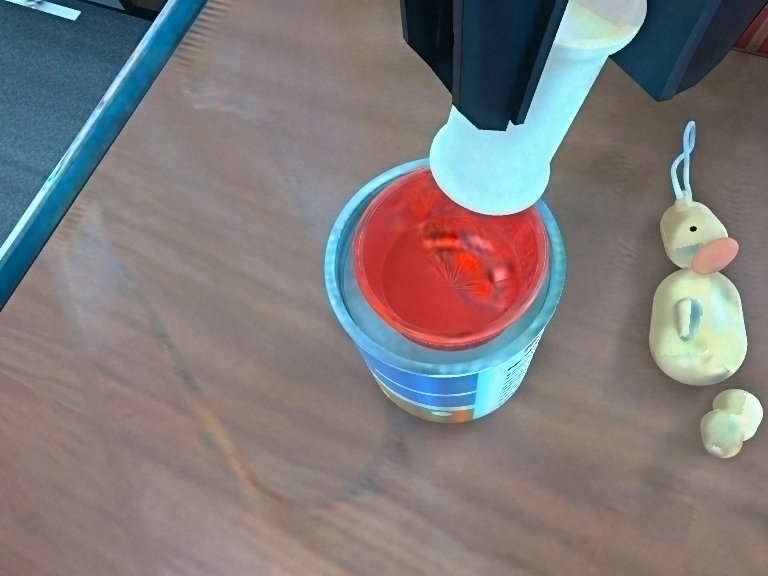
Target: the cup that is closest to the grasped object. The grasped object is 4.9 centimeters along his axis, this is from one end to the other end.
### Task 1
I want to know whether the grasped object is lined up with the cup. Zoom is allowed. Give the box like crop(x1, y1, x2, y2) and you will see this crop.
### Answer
crop(310, 0, 750, 440)
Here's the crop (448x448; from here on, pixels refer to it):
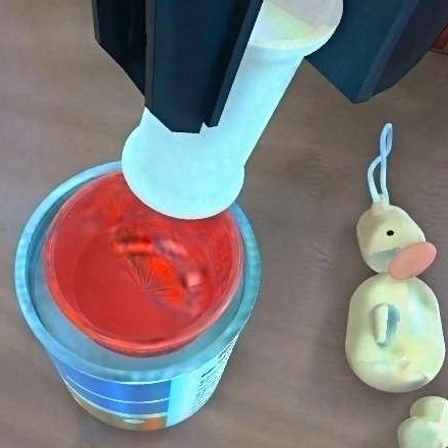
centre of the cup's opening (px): [141, 251]
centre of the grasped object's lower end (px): [181, 168]
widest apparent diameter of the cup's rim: 181 px
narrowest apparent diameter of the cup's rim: 162 px
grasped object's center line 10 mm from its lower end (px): [193, 141]
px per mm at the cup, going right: 4.2
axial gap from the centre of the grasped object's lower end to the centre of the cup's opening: 5.2 mm
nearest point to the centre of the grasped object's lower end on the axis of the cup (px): [140, 241]
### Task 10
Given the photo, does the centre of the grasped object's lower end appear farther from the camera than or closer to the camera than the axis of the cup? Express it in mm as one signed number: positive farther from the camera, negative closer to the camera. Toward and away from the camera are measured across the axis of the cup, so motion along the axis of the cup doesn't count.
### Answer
19.4
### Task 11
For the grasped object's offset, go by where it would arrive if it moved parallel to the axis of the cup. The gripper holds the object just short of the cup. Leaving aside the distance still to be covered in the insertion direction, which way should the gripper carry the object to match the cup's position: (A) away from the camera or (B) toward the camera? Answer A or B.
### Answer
B
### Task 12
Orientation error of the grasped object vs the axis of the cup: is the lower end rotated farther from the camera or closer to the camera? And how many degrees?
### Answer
5 degrees closer
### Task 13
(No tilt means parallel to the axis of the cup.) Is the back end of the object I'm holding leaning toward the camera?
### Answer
No.
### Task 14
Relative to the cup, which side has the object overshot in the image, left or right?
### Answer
Right
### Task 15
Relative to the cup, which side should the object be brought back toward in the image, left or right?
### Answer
Left
